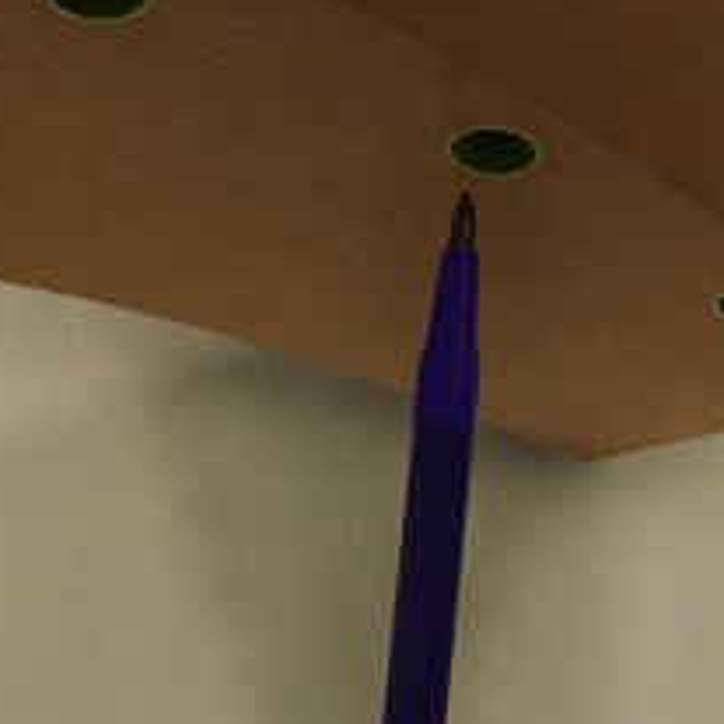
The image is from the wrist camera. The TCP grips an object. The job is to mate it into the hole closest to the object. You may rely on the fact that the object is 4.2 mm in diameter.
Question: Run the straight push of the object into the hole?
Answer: Not yet. Shift the object 1.6 mm right and 1.9 mm towards the camera. Then slide it straight in.
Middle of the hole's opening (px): (493, 152)
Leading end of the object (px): (466, 194)
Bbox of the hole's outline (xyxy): [450, 129, 535, 173]
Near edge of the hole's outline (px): (495, 129)
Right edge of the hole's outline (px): (535, 155)
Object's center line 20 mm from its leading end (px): (441, 443)
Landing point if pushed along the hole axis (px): (469, 165)
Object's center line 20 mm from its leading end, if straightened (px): (448, 443)
